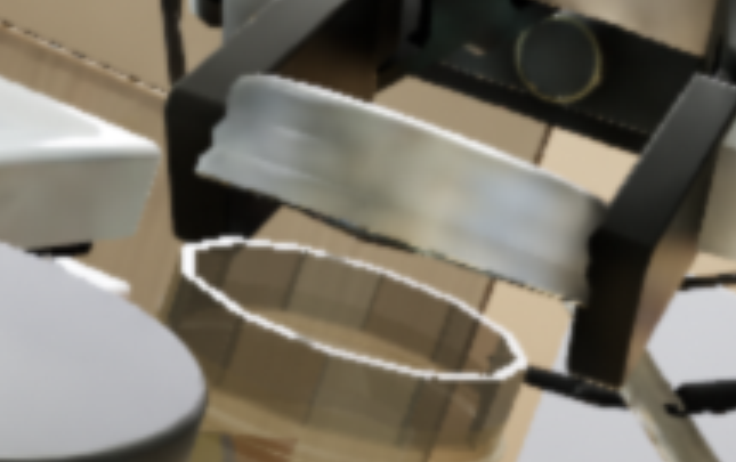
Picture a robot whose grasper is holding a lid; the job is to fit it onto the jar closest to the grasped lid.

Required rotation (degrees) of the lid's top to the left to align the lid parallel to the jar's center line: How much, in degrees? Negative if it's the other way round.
1

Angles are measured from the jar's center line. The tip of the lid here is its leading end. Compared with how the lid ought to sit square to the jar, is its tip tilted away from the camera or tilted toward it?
Toward it

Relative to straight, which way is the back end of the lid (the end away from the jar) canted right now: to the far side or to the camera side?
Far side

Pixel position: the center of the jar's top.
[359, 306]

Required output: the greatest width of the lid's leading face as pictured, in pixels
419 px

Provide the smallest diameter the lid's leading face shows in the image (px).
6 px

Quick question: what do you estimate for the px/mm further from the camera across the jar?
2.5

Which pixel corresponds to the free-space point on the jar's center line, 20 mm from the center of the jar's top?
[420, 136]

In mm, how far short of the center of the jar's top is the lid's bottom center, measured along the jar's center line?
7.7 mm

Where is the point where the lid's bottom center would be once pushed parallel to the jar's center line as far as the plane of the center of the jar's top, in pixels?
[375, 307]

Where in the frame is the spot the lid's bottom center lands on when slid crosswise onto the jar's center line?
[382, 241]

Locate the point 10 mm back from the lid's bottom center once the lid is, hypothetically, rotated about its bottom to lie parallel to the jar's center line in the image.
[429, 159]
